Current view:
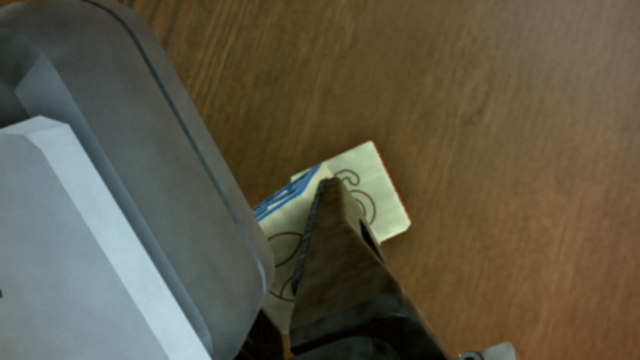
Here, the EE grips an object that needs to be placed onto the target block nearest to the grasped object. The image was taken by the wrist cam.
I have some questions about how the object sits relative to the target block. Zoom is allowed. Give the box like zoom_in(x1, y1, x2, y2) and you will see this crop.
zoom_in(180, 10, 530, 360)
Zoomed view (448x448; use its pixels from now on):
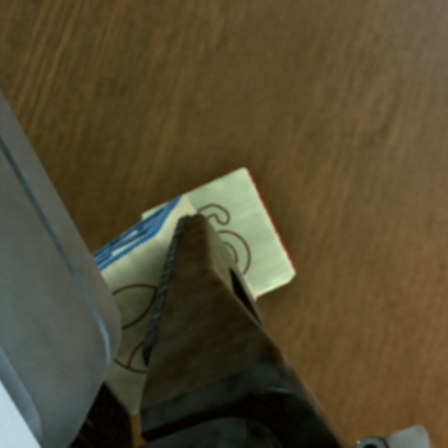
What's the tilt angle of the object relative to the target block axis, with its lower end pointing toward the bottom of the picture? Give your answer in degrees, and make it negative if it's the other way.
-23
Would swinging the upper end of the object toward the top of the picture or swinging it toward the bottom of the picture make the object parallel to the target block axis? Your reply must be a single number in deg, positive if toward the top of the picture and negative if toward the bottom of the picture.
23
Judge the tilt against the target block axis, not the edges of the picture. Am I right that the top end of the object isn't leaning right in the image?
Yes
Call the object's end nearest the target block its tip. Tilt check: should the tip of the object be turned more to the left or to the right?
left
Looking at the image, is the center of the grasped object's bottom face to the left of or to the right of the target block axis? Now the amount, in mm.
10.4 mm left
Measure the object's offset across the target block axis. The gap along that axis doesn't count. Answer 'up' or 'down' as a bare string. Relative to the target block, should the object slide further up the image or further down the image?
up
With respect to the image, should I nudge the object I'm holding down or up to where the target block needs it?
up
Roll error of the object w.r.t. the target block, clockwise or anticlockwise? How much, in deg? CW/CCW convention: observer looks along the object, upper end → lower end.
9° anticlockwise
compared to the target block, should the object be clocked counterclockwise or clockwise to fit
clockwise
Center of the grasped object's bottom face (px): (170, 277)
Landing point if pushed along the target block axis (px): (175, 279)
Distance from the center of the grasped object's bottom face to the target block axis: 13.8 mm
